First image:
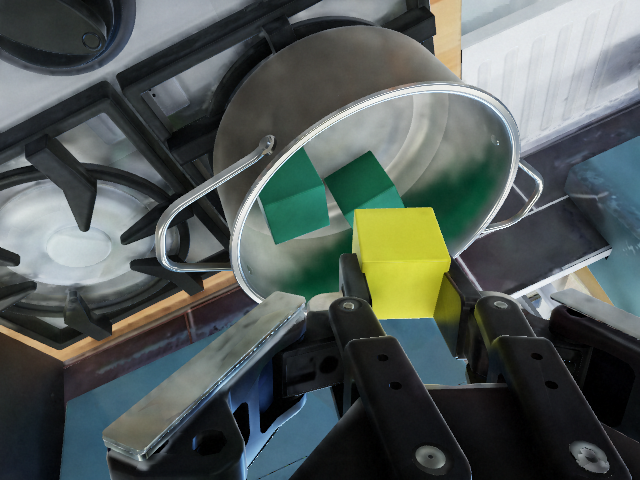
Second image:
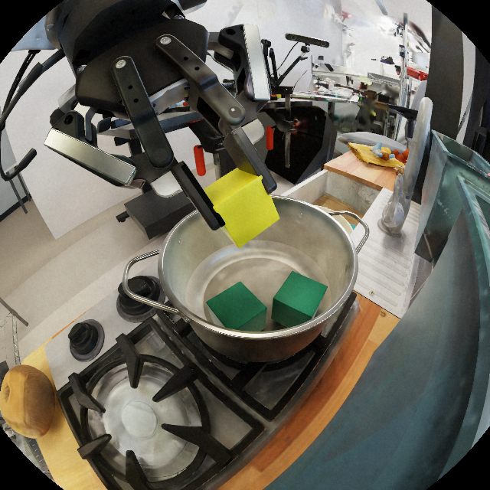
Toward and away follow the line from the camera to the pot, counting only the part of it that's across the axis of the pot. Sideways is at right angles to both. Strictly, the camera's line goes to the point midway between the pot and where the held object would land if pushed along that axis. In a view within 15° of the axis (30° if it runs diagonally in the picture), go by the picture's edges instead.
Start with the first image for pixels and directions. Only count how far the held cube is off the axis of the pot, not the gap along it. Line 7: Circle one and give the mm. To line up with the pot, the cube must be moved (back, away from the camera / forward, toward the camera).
Back, away from the camera, 6.5 mm

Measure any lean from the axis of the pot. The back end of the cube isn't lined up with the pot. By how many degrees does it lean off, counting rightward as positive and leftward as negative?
-11.8°

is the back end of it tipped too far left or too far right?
left

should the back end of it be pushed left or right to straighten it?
right

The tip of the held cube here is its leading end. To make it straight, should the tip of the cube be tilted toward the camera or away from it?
The tip should be tilted 17.8° toward the camera.

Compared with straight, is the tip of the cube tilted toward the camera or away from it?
The tip is tilted 17.8° away from the camera.
